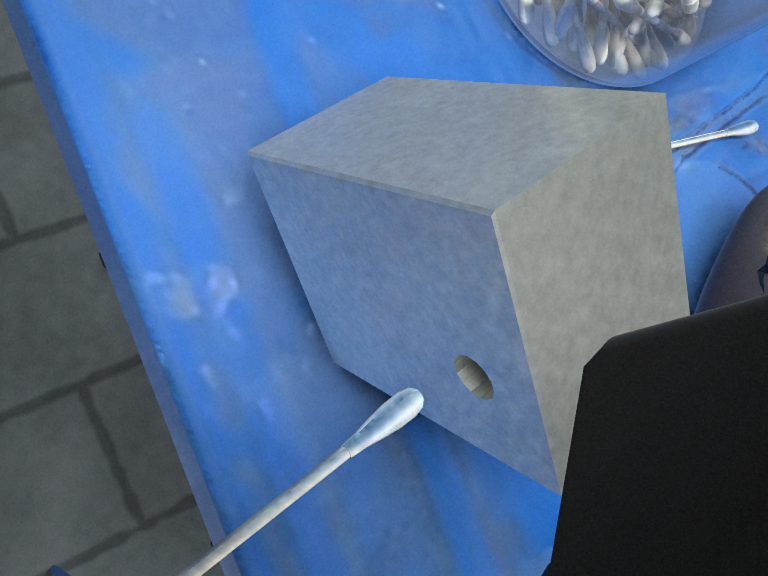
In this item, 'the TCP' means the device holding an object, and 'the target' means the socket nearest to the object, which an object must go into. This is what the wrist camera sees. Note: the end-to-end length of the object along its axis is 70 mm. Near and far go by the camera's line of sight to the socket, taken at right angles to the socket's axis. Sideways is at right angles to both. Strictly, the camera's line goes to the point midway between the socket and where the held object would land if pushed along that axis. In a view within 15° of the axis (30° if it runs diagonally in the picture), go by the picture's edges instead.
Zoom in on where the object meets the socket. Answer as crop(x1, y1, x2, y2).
crop(180, 216, 540, 576)
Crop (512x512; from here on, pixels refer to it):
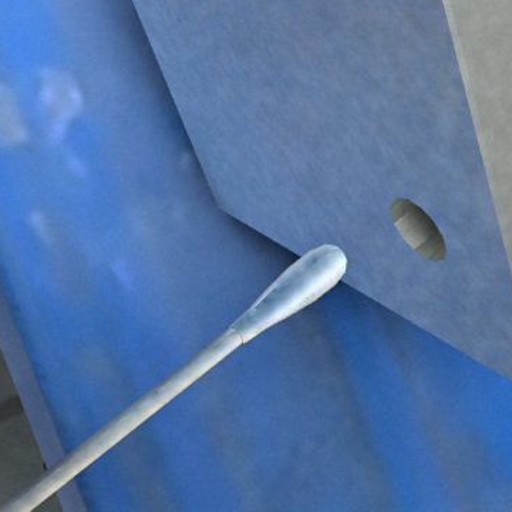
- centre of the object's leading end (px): (340, 253)
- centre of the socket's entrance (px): (417, 229)
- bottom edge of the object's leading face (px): (352, 267)
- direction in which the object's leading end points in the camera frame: [0.73, -0.49, 0.47]
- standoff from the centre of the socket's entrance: 11.4 mm
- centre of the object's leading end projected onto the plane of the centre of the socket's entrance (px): (414, 195)

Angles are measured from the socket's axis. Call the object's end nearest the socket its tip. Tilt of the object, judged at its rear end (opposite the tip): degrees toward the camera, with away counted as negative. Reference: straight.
3.2°

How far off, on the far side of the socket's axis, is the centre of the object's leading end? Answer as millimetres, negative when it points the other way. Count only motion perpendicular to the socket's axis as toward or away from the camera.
-4.9

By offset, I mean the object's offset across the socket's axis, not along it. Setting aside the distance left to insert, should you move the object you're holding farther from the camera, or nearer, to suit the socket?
Farther
